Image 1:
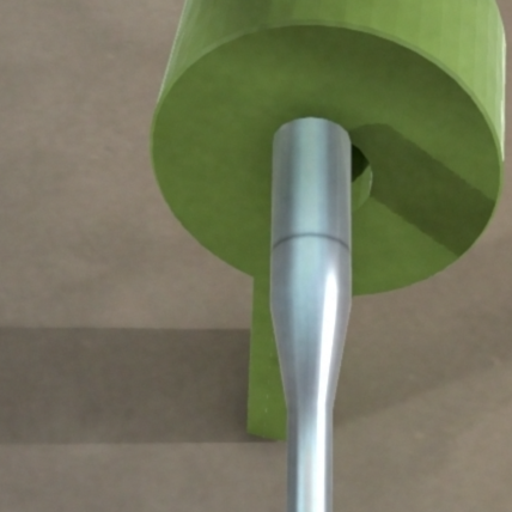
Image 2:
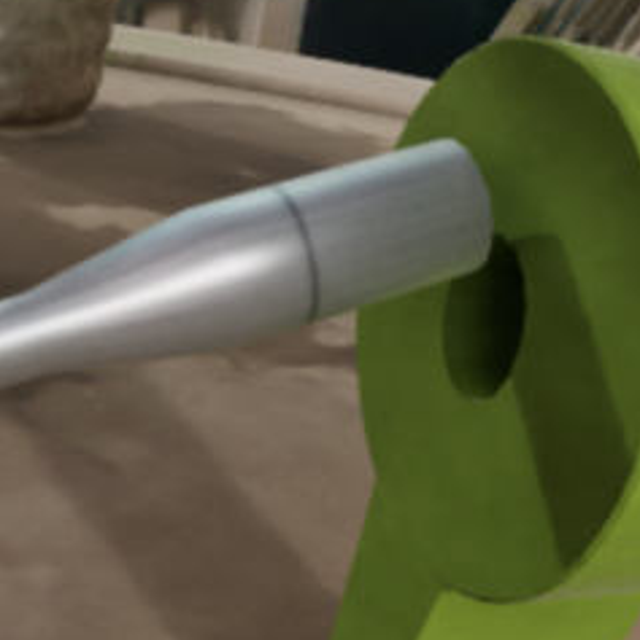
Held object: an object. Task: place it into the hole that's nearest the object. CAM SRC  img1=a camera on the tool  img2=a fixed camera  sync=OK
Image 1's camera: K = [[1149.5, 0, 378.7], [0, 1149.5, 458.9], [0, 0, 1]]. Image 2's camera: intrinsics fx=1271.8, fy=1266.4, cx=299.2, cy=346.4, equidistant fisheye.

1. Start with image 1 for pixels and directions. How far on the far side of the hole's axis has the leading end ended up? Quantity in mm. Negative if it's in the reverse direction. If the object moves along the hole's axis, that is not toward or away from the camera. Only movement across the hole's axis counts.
-11.9
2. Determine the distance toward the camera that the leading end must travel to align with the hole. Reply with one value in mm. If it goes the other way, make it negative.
-11.9
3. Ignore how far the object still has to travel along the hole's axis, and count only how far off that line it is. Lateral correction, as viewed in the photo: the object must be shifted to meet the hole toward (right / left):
Right
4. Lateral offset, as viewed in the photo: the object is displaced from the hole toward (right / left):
Left
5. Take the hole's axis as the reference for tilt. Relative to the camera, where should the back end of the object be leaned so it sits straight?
Toward the camera
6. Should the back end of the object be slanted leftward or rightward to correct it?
It should be slanted leftward.
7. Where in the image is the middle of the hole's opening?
(326,177)
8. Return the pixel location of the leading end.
(311,141)
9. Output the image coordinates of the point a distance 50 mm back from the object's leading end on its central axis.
(308,424)
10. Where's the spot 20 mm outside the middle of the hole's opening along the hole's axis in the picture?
(314,257)
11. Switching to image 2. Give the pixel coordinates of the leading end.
(459,204)
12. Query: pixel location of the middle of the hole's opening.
(481,317)
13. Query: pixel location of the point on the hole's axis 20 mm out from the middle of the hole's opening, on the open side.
(319,309)
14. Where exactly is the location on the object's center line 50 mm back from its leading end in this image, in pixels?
(17,351)
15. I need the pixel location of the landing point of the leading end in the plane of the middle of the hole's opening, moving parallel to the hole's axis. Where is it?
(498,208)
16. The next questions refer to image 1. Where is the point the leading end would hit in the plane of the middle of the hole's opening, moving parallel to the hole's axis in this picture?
(314,121)
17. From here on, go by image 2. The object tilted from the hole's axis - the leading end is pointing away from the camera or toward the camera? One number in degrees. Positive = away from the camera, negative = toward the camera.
-1.1
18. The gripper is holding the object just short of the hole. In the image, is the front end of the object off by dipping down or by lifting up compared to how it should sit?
up
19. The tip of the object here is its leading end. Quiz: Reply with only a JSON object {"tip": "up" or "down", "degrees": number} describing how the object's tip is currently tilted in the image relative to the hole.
{"tip": "up", "degrees": 20.8}
